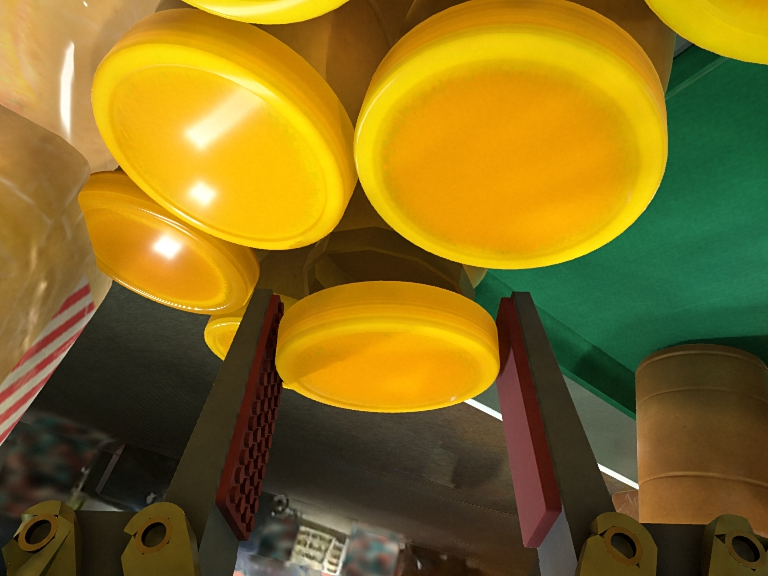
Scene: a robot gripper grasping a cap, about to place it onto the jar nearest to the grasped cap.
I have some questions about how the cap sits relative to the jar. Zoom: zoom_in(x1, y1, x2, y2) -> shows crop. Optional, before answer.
zoom_in(180, 100, 610, 530)
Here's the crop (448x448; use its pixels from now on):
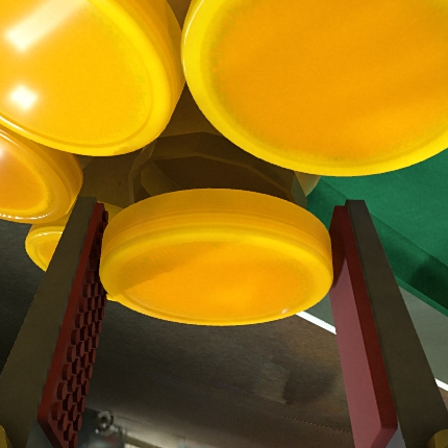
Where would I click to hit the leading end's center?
[216, 251]
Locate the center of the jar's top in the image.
[212, 211]
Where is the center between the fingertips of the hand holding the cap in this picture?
[220, 222]
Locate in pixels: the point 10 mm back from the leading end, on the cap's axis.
[215, 287]
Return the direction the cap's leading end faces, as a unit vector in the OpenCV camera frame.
[0.02, -0.83, 0.55]
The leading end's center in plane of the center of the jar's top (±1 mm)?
no
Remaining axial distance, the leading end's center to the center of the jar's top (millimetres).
16 mm
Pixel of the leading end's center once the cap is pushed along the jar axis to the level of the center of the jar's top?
[229, 202]
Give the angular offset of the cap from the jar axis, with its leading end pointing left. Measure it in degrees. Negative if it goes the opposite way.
12.1
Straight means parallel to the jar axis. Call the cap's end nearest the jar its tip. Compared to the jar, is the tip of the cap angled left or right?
Left.
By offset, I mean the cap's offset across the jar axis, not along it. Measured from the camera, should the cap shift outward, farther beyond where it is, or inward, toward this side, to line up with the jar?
Outward
